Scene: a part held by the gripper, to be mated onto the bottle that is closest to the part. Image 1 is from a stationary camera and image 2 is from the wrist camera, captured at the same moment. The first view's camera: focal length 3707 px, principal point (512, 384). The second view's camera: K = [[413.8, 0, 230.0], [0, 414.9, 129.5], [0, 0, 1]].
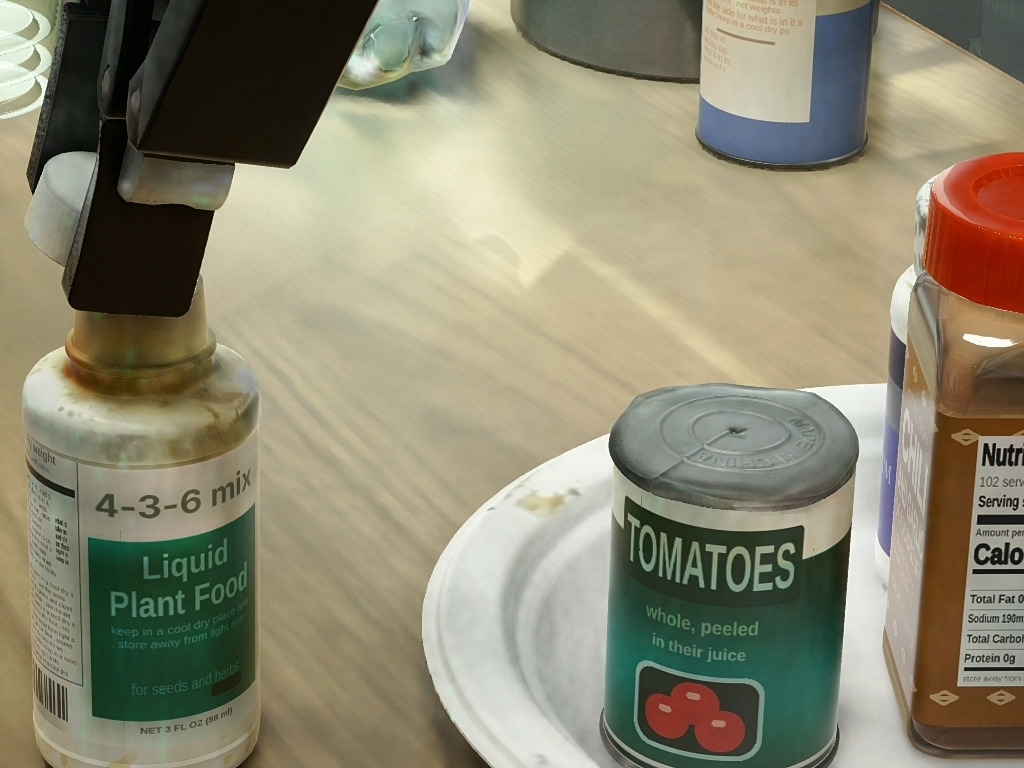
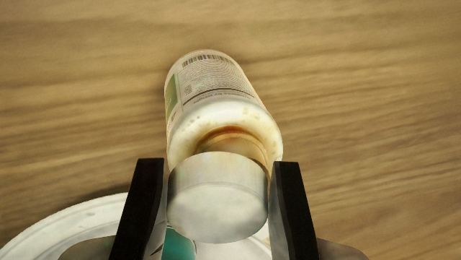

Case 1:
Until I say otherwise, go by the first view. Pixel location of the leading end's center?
(100, 247)

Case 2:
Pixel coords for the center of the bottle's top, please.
(139, 280)

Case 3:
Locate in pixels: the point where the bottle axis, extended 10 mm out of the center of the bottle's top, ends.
(138, 227)

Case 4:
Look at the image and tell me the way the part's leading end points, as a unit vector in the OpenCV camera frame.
[-0.34, 0.83, 0.43]

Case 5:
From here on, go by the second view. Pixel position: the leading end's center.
(217, 184)

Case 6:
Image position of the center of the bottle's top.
(236, 187)

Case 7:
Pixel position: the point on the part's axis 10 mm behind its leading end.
(217, 213)

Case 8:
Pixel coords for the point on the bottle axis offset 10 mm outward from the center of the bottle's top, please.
(242, 205)

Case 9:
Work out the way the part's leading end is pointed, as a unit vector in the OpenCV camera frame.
[-0.02, -0.68, 0.74]

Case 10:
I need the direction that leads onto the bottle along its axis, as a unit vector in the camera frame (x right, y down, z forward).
[-0.16, -0.42, 0.89]

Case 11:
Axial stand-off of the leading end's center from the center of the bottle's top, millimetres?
10.1 mm

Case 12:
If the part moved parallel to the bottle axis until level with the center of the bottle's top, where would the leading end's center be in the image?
(213, 166)

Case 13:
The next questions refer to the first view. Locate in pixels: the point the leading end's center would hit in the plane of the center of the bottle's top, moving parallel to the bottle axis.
(102, 301)

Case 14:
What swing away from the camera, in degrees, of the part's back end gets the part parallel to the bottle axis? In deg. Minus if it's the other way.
4

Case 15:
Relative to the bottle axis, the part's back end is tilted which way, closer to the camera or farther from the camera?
closer

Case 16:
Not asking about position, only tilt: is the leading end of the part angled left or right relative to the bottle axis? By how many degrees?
19 deg left

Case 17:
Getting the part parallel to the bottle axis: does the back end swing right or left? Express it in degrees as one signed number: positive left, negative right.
19

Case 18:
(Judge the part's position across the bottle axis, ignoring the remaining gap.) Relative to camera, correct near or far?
Far
